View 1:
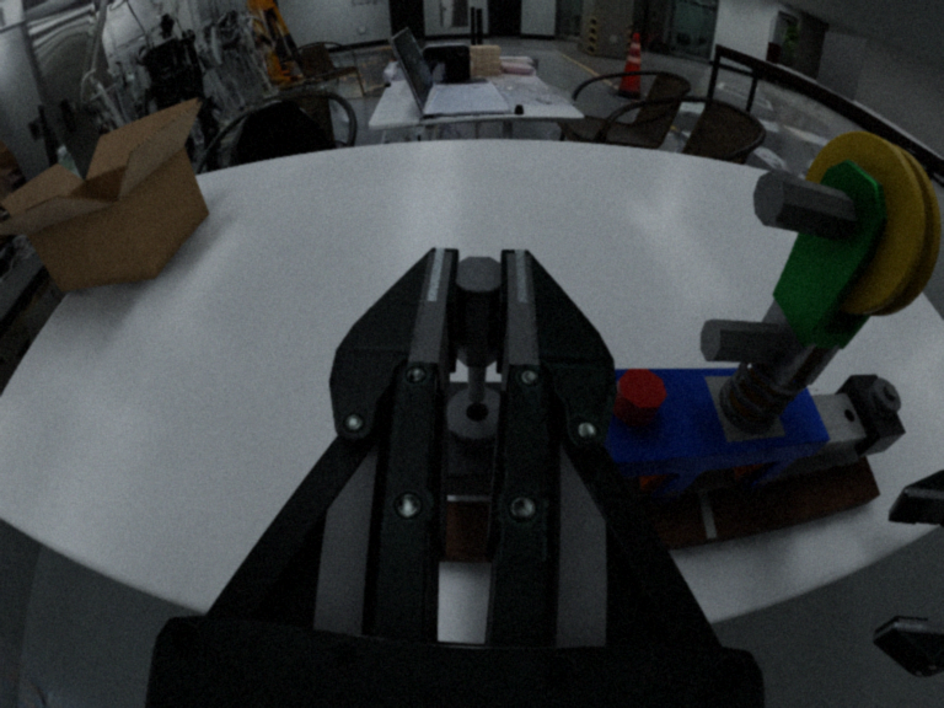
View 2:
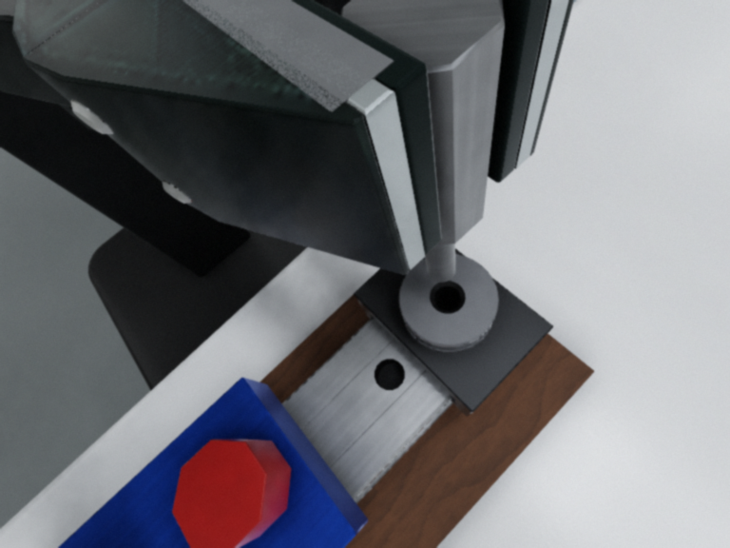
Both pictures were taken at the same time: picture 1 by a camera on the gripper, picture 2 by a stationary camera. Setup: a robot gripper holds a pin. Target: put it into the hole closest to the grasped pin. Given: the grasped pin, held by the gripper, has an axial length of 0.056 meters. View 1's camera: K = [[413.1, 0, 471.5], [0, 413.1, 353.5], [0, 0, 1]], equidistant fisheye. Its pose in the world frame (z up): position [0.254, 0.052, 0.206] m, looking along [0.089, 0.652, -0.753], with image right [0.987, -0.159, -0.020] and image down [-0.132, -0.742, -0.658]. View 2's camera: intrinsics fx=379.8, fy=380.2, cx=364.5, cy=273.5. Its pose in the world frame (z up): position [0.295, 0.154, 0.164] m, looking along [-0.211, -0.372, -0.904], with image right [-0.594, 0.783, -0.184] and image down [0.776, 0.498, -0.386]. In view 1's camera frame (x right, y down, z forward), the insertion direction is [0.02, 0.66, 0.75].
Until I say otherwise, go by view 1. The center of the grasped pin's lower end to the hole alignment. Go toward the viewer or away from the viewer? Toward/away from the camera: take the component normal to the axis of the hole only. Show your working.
View 1: bottom at (476, 397), hole at (477, 411)
View 2: bottom at (441, 271), hole at (447, 296)
Let g be the gap along the axis, d the offset away from view 1's camera, and s the offset to the right in view 1
s ≈ -0.2 mm
In view 1 it looks 5.2 mm out along the axis: 0.55 g + 0.84 d = 5.2
In view 2 it looks 5.6 mm out along the axis: 0.33 g - 0.59 d - 0.73 s = 5.6
Solving: g = 12.7 mm, d = -2.1 mm
So: Away
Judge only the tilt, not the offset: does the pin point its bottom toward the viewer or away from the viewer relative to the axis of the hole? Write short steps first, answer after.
If it were straight, the pin would be seen about 35° from end-on
It's seen about 34° from end-on
Its tail end leans 35 - 34 = 1° toward the viewer, so its bottom points away from the viewer
So: Away
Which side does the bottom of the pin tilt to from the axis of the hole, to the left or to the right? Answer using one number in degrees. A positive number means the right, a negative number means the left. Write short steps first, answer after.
Bottom at (476, 397)
50 mm back along its center line: (478, 290)
If it were straight, that would be at (474, 287)
The difference has a component of 4.4 px to the right
At about 3.82 px/mm, that's 4.4 / 3.82 = 1.2 mm
Its tail end leans asin(1.2 / 50) = 1° that way, so its bottom points to the left
So: -1
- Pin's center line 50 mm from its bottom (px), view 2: (422, 73)
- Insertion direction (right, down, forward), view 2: [0.18, 0.39, 0.90]
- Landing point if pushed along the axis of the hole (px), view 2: (441, 291)
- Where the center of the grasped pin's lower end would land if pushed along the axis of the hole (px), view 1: (476, 416)
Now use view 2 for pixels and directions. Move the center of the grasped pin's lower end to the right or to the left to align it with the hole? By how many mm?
Right, 1.4 mm
